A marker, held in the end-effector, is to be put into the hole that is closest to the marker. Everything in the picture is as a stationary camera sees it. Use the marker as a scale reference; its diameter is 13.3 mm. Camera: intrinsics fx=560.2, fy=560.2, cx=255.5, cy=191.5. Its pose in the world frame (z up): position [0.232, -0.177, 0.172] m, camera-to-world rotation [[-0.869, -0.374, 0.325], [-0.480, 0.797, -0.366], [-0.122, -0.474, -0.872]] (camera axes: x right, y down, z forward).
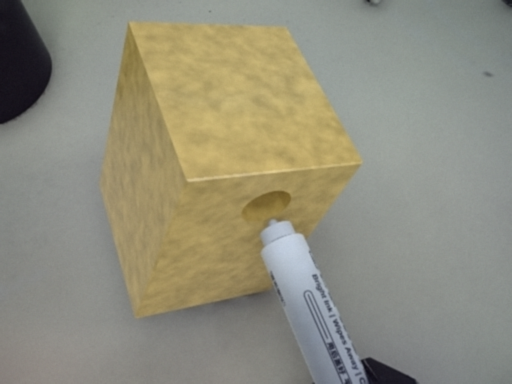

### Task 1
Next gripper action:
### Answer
Swing the marker's back end 7.1° closer to the camera, pivoting on its leading end. Shift the marker 4 mm closer to the camera. Then guide it straight in.

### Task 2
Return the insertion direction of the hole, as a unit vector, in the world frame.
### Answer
[0.76, -0.65, 0.00]

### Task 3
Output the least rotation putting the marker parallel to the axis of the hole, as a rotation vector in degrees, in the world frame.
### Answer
[5, 5, -1]
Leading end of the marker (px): (271, 219)
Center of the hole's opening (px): (266, 206)
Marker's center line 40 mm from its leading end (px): (328, 350)
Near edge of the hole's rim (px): (261, 195)
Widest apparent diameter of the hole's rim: 53 px
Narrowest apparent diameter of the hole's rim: 24 px
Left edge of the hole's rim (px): (241, 217)
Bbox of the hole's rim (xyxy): [241, 190, 290, 221]
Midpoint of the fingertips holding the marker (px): (337, 376)
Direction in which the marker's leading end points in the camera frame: [-0.37, -0.85, 0.37]
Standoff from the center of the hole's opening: 2 mm
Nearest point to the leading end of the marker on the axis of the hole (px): (269, 213)
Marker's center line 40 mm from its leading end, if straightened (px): (327, 347)
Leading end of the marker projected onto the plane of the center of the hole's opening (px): (268, 212)
